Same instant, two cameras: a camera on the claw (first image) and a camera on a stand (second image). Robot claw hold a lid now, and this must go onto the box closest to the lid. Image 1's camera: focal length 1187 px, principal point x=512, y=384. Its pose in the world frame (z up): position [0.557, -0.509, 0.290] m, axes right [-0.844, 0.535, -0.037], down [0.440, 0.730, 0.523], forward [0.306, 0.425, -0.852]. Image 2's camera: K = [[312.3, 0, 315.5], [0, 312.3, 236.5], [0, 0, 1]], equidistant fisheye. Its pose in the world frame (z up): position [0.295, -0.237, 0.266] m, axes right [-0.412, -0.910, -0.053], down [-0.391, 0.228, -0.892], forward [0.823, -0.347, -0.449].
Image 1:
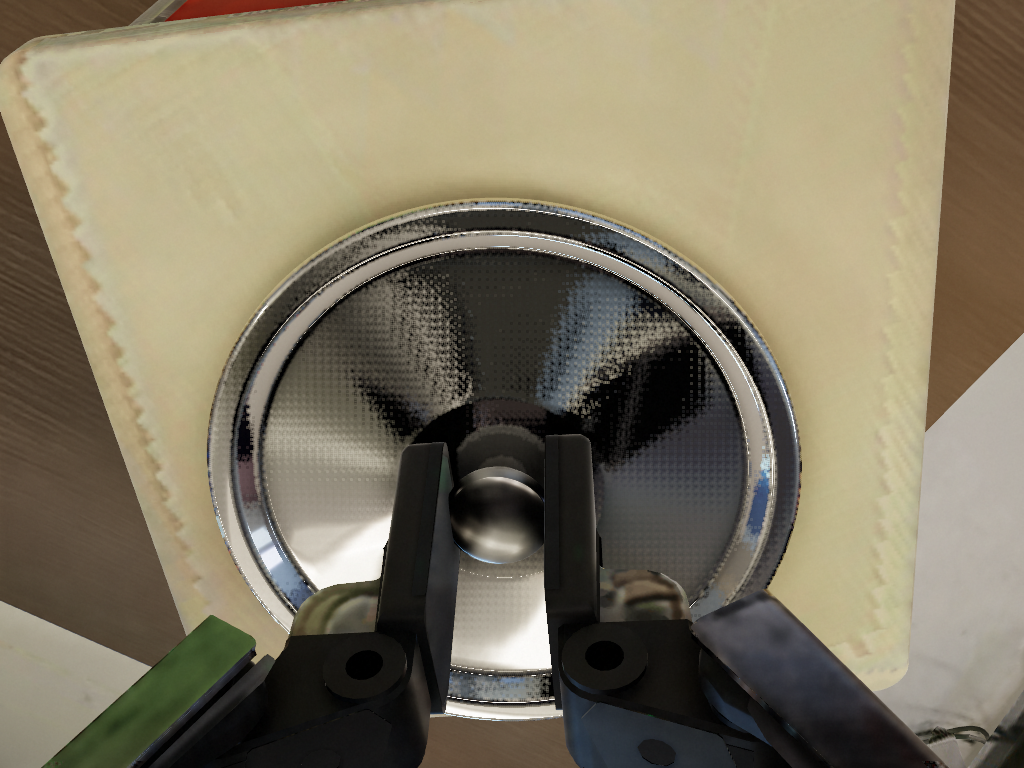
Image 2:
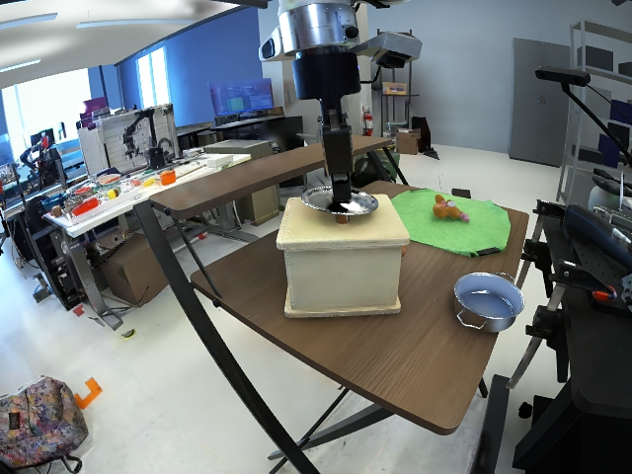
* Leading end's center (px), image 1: x=502, y=478
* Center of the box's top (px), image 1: x=511, y=420
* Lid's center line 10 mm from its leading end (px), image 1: x=499, y=509
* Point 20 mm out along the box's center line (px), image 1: x=506, y=486
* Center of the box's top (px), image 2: x=340, y=214
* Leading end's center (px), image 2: x=340, y=201
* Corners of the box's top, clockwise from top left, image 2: x=288, y=197, x=386, y=193, x=411, y=237, x=274, y=243
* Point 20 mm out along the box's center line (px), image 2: x=340, y=199
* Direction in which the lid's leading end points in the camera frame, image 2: [-0.06, 0.89, 0.46]
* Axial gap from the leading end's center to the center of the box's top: 17.4 mm
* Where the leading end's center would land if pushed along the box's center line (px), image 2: x=340, y=213
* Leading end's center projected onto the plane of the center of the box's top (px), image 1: x=506, y=421

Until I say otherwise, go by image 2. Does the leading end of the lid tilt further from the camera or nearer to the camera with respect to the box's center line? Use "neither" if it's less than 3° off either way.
neither

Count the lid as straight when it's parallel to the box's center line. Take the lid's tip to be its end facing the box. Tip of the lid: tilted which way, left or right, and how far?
6° to the left

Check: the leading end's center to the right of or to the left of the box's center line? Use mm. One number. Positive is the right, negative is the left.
-0.2

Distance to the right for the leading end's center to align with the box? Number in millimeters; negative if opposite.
0.2

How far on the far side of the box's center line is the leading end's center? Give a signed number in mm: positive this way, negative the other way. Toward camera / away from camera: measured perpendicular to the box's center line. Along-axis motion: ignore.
0.9

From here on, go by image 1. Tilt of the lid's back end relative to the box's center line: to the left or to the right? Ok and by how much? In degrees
Left, 1°
